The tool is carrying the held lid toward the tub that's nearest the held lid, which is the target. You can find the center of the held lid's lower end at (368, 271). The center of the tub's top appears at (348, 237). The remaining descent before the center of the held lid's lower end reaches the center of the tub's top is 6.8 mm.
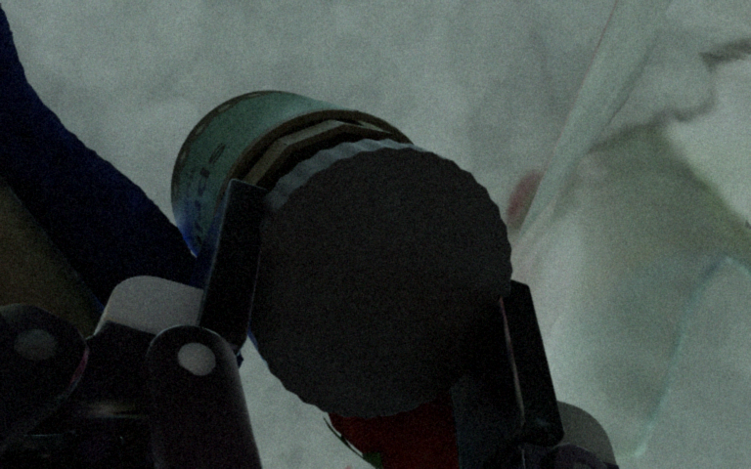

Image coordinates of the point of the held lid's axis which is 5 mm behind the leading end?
(377, 279)

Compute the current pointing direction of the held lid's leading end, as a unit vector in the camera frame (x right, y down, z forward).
[-0.35, -0.25, 0.90]

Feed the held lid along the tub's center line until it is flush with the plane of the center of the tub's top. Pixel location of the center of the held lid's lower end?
(353, 261)

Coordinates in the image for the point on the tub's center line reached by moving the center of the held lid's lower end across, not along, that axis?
(362, 246)

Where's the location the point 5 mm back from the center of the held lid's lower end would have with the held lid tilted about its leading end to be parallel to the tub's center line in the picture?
(379, 279)

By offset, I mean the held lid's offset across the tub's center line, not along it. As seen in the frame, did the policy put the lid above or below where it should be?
Below

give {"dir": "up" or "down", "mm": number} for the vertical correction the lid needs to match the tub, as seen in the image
{"dir": "up", "mm": 4.8}

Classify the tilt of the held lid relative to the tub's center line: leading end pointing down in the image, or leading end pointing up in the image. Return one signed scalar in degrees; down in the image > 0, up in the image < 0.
-1

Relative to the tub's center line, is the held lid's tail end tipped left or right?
left

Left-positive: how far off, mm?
-1.1 mm

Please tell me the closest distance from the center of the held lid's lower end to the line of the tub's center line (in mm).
4.9 mm
